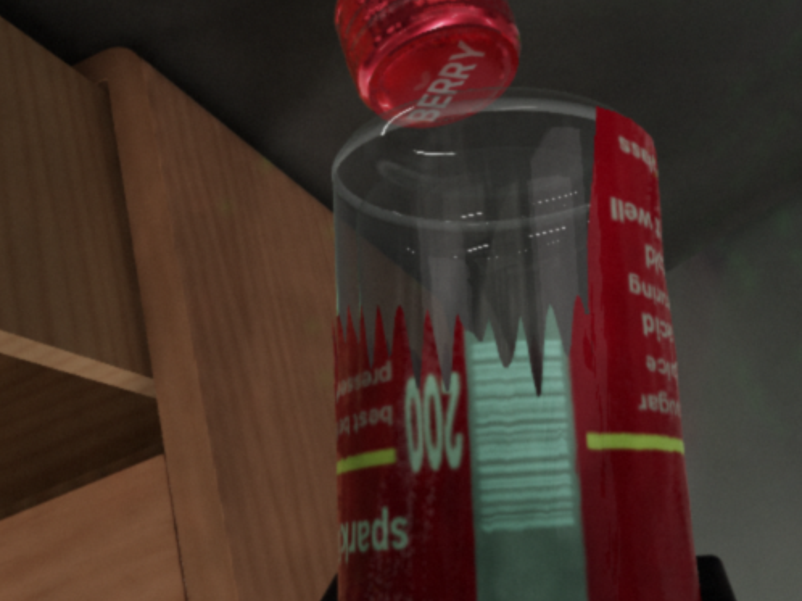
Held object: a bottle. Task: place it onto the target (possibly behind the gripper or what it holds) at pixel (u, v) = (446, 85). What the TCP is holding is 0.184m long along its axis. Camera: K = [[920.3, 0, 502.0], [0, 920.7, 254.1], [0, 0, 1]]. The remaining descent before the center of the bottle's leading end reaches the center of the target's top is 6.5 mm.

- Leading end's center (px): (492, 150)
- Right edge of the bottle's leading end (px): (639, 135)
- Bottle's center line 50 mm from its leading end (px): (509, 449)
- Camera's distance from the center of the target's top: 15.0 cm
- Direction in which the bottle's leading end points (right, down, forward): [-0.06, -0.95, 0.30]
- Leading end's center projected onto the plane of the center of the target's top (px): (480, 119)

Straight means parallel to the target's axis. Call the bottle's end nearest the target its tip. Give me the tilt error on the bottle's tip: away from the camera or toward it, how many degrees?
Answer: Toward the camera, 5°

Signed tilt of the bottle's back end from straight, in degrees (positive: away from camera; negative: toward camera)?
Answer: +5°

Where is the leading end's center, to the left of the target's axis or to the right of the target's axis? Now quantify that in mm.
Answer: Right, 3.5 mm

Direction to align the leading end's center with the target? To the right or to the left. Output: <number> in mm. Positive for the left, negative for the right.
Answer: +3.5

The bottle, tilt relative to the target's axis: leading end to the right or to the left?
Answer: Right

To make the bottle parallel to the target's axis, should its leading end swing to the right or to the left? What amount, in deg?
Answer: Left, 15 degrees

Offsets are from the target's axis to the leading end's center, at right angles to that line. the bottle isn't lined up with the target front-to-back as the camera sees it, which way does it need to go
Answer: forward, toward the camera
